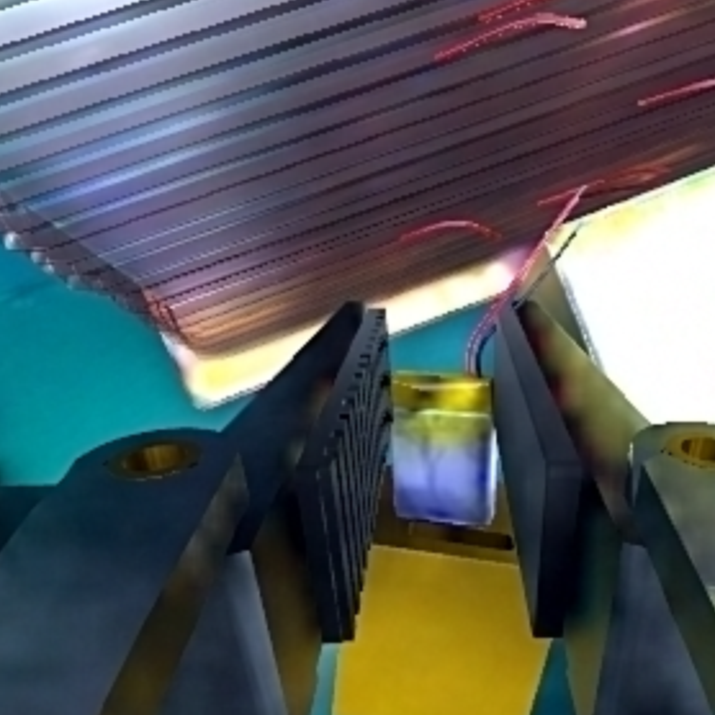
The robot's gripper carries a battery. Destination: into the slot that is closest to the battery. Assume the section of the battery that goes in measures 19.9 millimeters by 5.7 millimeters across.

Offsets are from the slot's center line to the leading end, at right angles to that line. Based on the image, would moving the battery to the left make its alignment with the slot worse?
Yes

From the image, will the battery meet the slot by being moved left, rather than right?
No

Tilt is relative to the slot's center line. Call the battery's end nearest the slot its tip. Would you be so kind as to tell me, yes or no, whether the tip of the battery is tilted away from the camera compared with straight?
Yes

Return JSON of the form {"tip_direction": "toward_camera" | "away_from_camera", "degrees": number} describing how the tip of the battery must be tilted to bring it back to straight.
{"tip_direction": "toward_camera", "degrees": 2}

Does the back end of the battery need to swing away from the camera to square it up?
Yes

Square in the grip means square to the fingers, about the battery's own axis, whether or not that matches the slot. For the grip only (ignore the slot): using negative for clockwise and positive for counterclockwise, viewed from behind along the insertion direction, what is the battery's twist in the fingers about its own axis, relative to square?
-15°

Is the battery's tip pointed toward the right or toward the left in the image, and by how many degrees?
Toward the right, 10°

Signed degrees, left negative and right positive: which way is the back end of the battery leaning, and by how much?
-10°

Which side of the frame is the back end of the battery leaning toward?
Left

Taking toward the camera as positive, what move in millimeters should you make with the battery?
3 mm

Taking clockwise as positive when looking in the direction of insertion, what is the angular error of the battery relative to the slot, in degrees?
14°

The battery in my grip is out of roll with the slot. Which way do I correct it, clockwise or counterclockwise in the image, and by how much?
Counterclockwise, by 14°.

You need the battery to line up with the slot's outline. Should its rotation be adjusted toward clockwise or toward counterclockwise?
It should be adjusted toward counterclockwise.
